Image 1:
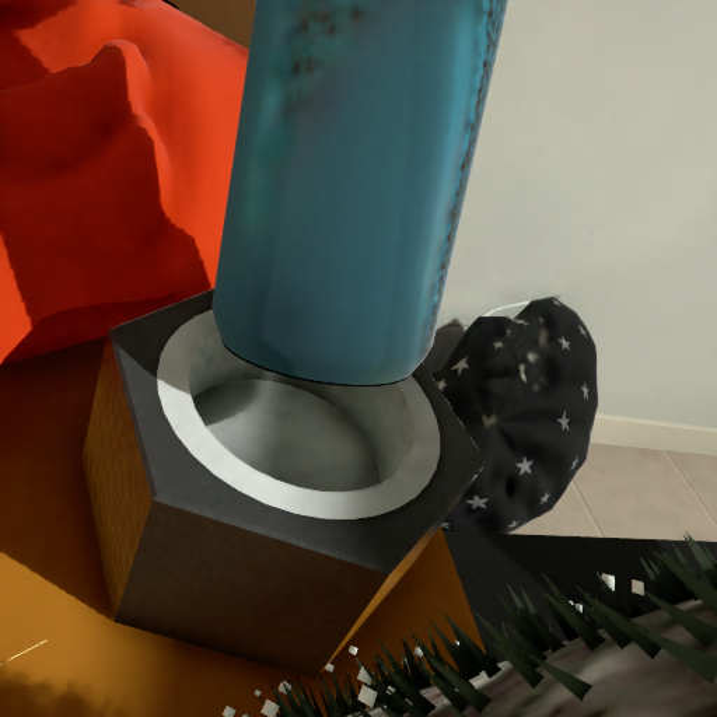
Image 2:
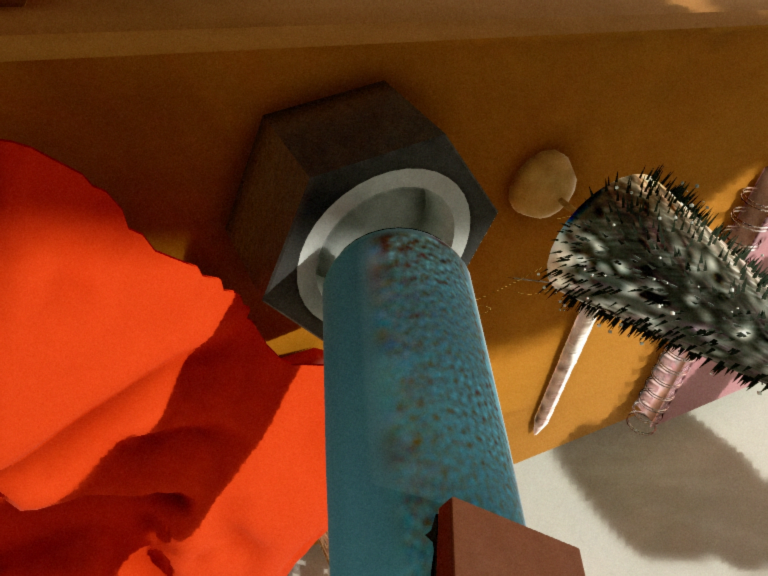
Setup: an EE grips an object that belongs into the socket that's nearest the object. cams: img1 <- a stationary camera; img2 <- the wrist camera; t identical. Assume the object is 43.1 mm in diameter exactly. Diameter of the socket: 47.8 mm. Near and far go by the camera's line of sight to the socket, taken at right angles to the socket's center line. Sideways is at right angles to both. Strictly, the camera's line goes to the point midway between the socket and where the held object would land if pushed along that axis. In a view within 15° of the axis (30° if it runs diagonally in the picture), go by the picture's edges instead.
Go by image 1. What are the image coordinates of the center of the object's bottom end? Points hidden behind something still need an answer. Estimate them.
(318, 351)
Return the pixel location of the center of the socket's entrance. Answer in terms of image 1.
(306, 396)
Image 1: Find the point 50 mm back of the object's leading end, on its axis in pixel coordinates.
(366, 85)
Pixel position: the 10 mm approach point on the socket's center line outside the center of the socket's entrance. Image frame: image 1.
(323, 361)
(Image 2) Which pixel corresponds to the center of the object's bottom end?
(394, 276)
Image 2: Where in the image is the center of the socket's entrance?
(388, 254)
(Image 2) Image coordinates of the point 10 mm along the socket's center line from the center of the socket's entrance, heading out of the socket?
(403, 273)
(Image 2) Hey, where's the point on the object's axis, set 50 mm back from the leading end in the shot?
(412, 418)
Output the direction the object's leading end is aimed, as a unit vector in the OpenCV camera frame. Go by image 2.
[-0.07, -0.70, 0.71]
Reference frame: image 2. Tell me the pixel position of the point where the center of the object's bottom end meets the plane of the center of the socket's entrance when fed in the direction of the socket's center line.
(379, 257)
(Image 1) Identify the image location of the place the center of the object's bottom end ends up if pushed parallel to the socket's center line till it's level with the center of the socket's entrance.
(302, 386)
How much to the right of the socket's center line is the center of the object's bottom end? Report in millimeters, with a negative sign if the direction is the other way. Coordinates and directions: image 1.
-1.7
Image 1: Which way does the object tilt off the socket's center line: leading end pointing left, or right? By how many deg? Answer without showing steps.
right, 13.3 deg
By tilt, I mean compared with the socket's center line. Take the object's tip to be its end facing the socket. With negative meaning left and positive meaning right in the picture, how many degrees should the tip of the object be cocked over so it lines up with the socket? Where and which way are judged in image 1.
-13.3°
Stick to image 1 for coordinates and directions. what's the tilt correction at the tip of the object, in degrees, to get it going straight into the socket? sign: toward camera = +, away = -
-18.2°
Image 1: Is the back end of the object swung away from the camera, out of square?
Yes
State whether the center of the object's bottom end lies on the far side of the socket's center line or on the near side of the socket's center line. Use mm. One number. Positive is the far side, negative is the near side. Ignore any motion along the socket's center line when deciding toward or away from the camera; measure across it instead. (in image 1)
2.3
